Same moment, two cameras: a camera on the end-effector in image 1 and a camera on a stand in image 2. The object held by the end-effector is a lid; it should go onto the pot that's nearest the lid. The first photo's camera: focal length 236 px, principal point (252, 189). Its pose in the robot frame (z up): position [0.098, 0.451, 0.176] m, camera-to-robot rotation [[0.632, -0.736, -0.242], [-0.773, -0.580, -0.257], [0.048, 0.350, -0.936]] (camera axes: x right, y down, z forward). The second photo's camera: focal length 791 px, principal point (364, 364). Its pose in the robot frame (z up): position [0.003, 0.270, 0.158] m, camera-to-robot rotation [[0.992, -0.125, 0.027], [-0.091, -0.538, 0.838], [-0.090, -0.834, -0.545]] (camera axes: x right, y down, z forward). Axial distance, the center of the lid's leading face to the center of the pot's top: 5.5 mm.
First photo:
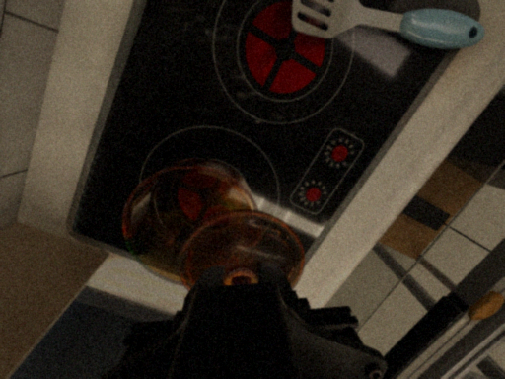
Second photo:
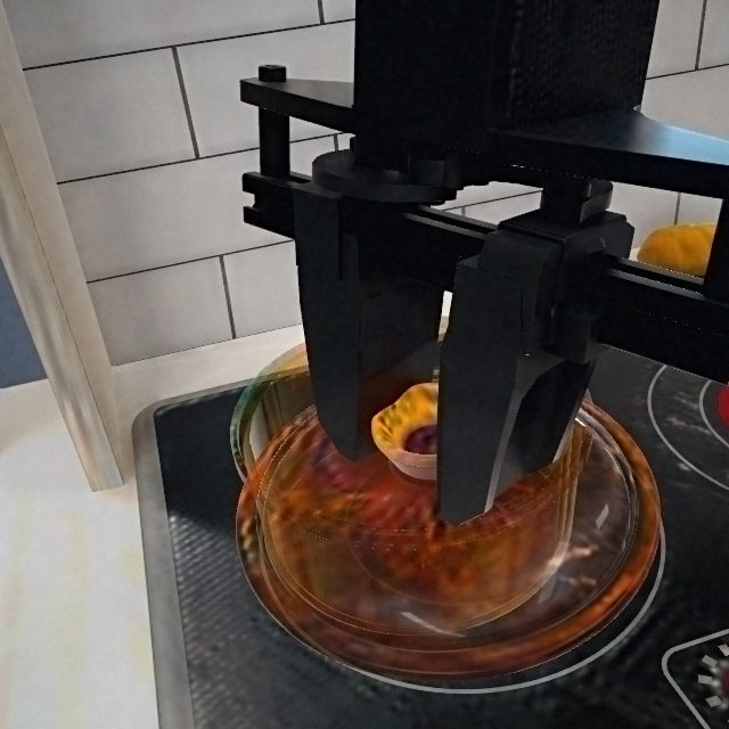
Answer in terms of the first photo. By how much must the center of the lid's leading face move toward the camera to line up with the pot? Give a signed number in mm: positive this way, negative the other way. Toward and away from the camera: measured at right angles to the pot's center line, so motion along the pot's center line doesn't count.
17

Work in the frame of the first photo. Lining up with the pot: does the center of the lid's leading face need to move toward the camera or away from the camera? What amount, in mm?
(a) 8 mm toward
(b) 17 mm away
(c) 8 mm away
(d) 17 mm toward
d

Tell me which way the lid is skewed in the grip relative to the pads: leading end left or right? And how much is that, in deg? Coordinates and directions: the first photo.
0.0°

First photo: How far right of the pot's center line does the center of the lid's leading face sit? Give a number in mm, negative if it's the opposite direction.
34

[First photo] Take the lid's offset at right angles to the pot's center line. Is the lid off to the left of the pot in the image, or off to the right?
It's off to the right.

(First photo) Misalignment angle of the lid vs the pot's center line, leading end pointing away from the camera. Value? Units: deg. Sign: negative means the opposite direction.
-3.0

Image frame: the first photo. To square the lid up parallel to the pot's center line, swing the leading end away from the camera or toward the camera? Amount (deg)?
3.0° away

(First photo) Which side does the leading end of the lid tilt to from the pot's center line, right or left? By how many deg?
1.0° left

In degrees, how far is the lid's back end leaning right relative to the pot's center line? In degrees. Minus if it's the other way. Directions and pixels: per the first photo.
1.0

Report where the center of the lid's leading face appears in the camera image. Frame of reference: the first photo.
(241, 264)

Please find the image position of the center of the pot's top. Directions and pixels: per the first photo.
(194, 231)

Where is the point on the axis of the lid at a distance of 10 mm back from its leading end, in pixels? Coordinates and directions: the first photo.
(242, 275)

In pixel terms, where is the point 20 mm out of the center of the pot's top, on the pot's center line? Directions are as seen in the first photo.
(187, 249)

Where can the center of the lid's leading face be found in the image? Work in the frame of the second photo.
(441, 496)

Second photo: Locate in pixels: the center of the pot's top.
(409, 410)

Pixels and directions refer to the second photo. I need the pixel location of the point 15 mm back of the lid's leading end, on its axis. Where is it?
(435, 440)

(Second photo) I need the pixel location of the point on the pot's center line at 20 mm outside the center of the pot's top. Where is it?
(403, 341)

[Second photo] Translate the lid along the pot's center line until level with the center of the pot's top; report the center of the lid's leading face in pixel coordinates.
(442, 516)

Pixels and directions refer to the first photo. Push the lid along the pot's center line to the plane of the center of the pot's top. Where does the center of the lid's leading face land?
(241, 259)
